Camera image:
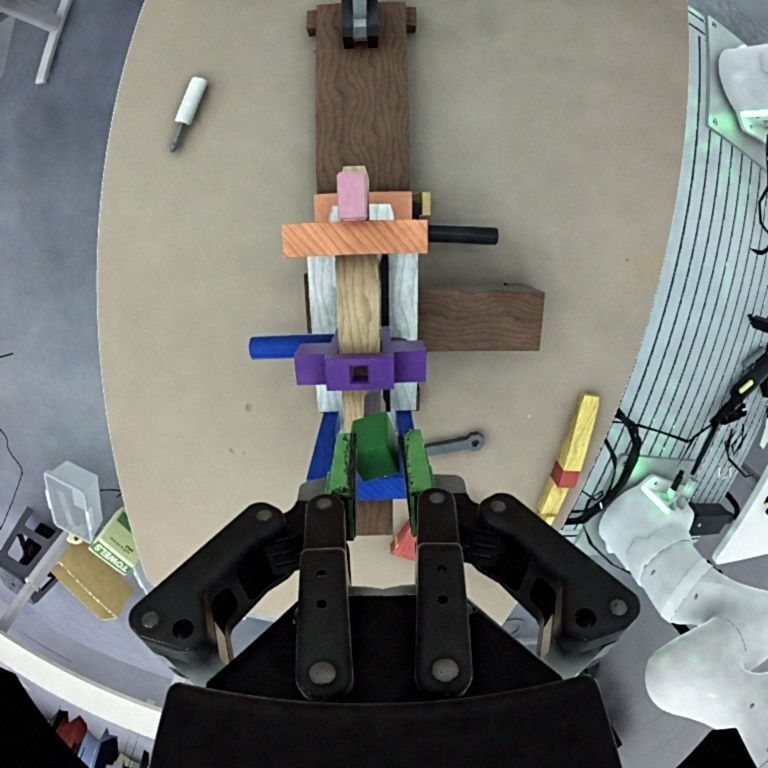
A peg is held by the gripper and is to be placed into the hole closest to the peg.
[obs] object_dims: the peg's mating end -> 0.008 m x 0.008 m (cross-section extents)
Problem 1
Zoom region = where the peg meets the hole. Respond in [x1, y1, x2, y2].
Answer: [320, 350, 420, 450]
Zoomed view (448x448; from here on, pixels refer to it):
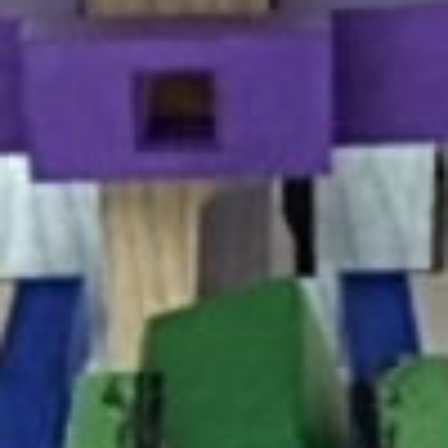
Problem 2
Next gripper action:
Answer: Swing the peg's tail end 7° to the near side, pivoting on its leading end. Roll it 19° clockwise, as seen from its tail end. Shift the peg 8.4 mm left and 3.8 mm to the near side. Then push it straight in.
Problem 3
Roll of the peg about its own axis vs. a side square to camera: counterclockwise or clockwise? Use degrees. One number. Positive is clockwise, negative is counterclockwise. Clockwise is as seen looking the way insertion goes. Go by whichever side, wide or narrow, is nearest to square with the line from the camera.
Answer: -21
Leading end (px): (246, 200)
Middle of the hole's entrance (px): (177, 109)
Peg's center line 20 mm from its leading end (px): (245, 304)
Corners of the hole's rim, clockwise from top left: (135, 73), (215, 71), (218, 145), (139, 147)
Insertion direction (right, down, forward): [-0.02, -0.38, 0.92]
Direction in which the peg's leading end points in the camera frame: [-0.02, -0.50, 0.87]
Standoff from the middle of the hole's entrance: 16.1 mm
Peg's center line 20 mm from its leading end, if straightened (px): (245, 282)
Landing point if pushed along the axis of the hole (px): (246, 144)
